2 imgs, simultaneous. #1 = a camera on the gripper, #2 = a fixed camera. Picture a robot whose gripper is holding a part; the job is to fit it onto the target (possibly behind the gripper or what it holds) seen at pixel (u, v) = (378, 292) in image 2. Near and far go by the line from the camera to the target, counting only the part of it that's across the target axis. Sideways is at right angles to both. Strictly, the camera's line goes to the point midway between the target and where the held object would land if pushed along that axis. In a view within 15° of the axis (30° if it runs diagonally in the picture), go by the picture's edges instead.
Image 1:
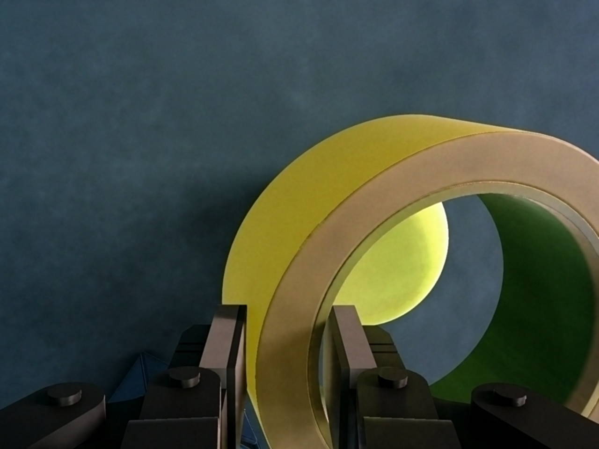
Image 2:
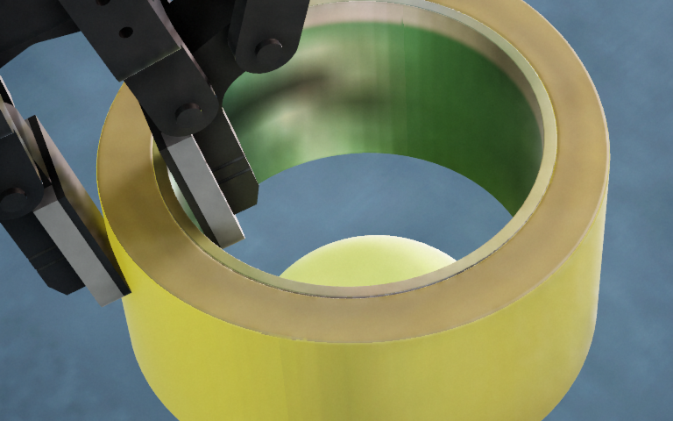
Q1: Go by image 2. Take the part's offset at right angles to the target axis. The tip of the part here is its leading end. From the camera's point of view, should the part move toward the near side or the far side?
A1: Toward the far side.

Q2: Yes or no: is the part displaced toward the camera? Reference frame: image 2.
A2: Yes

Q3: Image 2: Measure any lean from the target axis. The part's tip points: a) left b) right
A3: b

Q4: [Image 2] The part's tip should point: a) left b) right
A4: a

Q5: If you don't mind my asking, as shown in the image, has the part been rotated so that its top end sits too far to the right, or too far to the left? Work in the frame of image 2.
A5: Its top end sits 3° too far to the left.

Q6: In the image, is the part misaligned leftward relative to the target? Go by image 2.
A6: Yes

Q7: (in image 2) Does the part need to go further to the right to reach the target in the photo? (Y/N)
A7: Y

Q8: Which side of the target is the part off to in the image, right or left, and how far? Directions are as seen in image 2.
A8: Left, 3.5 mm
